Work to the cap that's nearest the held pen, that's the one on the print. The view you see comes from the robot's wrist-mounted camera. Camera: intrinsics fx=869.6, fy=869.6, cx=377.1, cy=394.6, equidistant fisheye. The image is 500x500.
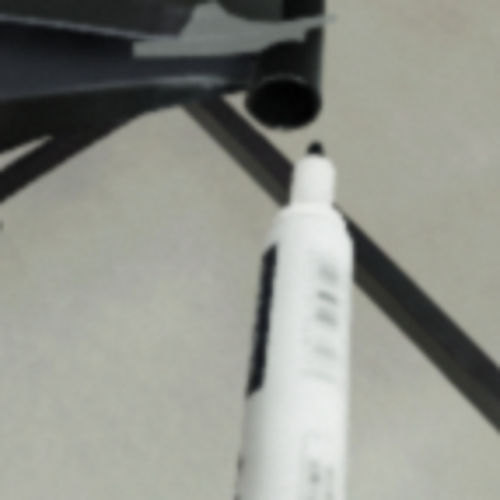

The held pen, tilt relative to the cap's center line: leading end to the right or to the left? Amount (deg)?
0 degrees

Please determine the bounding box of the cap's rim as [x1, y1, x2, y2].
[252, 80, 314, 127]

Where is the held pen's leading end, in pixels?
(316, 143)

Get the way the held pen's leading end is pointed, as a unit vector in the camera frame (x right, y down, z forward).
[0.00, -0.83, 0.55]

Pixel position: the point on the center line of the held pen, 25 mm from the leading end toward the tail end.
(308, 237)

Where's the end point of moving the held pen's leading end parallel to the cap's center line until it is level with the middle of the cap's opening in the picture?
(317, 133)

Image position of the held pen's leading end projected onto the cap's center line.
(282, 114)

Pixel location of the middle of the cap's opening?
(283, 104)

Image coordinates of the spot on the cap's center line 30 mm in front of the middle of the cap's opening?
(269, 225)

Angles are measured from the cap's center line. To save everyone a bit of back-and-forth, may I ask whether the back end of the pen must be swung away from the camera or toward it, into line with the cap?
Away

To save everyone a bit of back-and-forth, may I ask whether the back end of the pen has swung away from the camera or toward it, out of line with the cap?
Toward

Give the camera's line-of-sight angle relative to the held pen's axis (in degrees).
40

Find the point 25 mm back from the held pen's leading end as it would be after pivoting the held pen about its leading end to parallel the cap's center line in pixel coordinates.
(308, 244)

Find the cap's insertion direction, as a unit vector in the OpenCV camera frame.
[0.01, -0.87, 0.49]

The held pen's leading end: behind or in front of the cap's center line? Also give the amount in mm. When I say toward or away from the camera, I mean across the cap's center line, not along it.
6.6 mm behind

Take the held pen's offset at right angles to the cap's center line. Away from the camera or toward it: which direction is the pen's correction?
Toward the camera.

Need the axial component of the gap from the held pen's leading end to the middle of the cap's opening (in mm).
2.8
